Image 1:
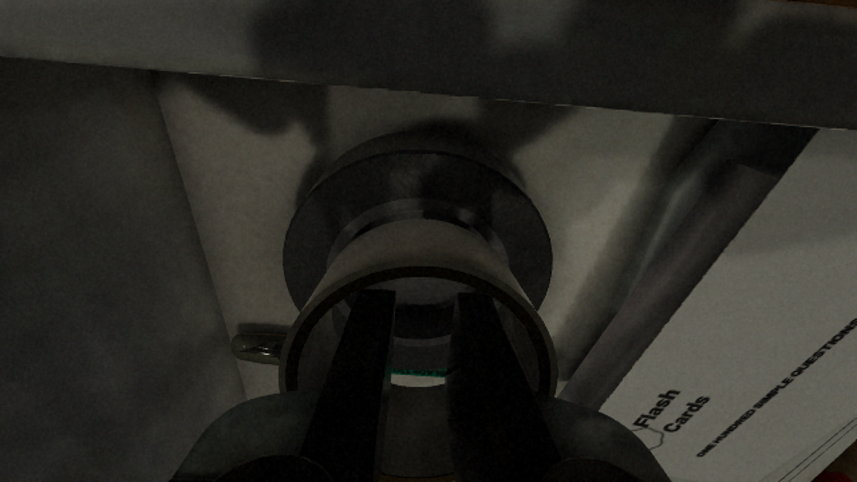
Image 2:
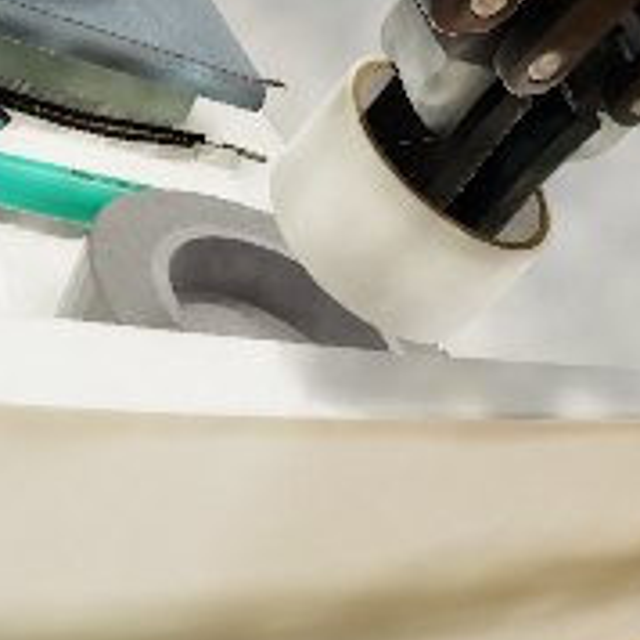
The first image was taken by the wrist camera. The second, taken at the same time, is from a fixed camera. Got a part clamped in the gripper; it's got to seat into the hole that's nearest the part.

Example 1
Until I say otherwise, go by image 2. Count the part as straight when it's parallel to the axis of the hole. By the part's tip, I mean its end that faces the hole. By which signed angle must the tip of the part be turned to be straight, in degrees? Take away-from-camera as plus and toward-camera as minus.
-8.9°
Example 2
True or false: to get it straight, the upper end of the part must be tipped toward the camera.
False
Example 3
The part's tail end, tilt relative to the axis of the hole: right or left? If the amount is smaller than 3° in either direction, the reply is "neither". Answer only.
right
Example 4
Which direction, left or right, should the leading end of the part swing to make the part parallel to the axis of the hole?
right
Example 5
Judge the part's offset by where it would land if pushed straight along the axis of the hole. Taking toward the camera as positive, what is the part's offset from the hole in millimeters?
7.4 mm
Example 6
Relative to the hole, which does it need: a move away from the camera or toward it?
away
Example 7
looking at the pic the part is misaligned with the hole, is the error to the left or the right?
to the right
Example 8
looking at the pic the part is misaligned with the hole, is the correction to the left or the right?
to the left
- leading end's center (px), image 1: [419, 315]
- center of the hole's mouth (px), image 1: [418, 282]
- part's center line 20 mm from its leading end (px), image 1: [419, 375]
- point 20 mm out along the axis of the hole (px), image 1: [417, 330]
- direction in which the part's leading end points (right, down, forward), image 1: [-0.03, -0.31, 0.95]
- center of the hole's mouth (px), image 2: [283, 316]
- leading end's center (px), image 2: [375, 240]
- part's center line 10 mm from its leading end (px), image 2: [408, 202]
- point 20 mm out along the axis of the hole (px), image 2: [330, 231]
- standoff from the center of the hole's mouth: 26.1 mm
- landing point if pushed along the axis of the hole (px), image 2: [310, 354]
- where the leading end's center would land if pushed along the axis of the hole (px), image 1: [420, 252]
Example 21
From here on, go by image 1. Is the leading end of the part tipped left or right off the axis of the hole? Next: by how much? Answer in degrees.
left, 0.6°
